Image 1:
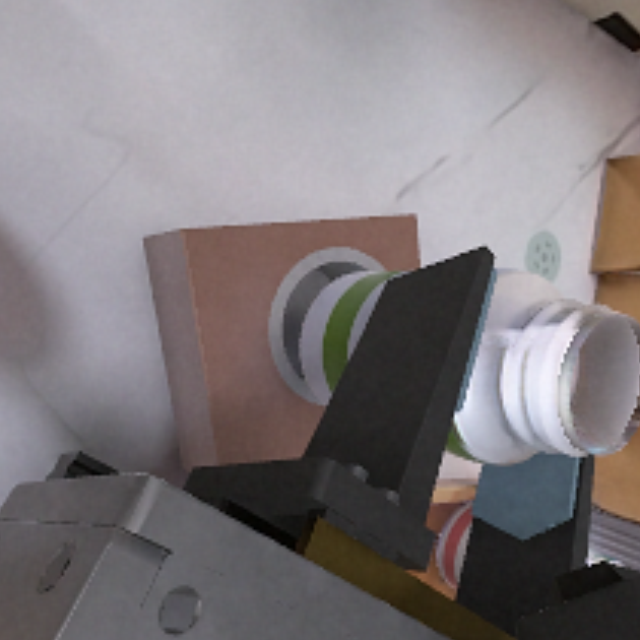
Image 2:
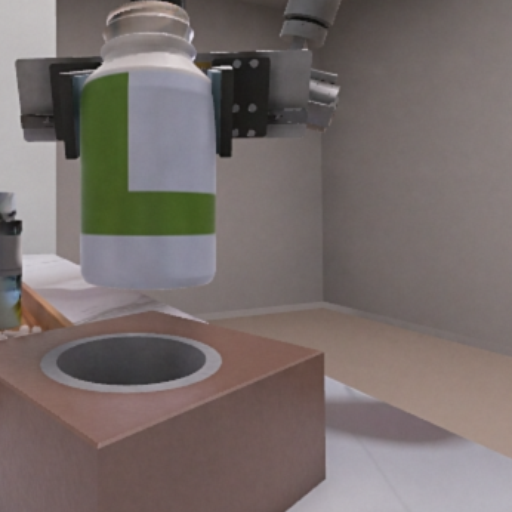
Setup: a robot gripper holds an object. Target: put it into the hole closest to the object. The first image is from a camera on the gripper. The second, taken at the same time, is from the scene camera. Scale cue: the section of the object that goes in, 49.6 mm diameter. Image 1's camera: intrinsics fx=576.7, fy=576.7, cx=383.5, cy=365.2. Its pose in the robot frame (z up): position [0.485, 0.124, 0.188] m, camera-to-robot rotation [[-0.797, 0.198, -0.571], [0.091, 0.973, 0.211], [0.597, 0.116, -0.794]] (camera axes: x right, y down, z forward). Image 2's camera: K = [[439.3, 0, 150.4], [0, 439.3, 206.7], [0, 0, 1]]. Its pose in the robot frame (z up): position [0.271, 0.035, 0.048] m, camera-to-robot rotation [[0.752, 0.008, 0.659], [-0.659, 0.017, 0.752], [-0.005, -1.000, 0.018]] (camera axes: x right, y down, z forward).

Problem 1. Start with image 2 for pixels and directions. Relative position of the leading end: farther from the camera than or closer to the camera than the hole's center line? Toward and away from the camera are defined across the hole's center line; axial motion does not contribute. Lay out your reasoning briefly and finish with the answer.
Image 2: leading end at (148, 280), hole at (131, 356)
Image 1: leading end at (359, 344), hole at (342, 328)
Let g be the gap along the axis, d the offset away from image 2's camera, and s the offset to the right in image 2
s ≈ 5.9 mm
In image 2 it looks 26.6 mm out along the axis: 0.95 g + 0.31 d - 0.01 s = 26.6
In image 1 it looks 4.7 mm across the axis (down is positive): 0.91 d - 0.42 s = 4.7
Solving: g = 25.5 mm, d = 7.9 mm
Answer: farther
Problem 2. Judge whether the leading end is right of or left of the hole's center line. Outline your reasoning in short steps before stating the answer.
Leading end at (148, 280), hole at (131, 356)
Gap along the axis ≈ 25.5 mm
Pushed straight in, it lands at (148, 349)
Its miss has a component of 16.6 px right
Scale that way ≈ 2.8 px/mm
Offset = 16.6 / 2.8 = 5.9 mm
Answer: right
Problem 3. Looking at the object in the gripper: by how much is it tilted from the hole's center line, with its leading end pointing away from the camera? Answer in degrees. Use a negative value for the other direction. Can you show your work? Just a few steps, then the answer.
If it were straight, the object would be seen about 82° from end-on
It's seen about 82° from end-on
Its tail end leans 82 - 82 = 0°
Answer: 0
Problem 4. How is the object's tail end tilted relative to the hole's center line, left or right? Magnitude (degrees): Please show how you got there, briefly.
Leading end at (148, 280)
50 mm back along its center line: (148, 144)
If it were straight, that would be at (147, 144)
The difference has a component of 0.8 px right
At about 2.7 px/mm, that's 0.8 / 2.7 = 0.3 mm
Its tail end leans asin(0.3 / 50) = 0° that way
Answer: 0°
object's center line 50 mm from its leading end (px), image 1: (460, 360)
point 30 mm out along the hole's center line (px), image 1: (388, 333)
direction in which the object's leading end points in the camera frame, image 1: [-0.59, -0.12, 0.80]
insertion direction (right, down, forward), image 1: [-0.60, -0.12, 0.79]
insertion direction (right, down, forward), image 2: [0.01, 1.00, -0.02]
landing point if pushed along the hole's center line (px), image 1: (321, 338)
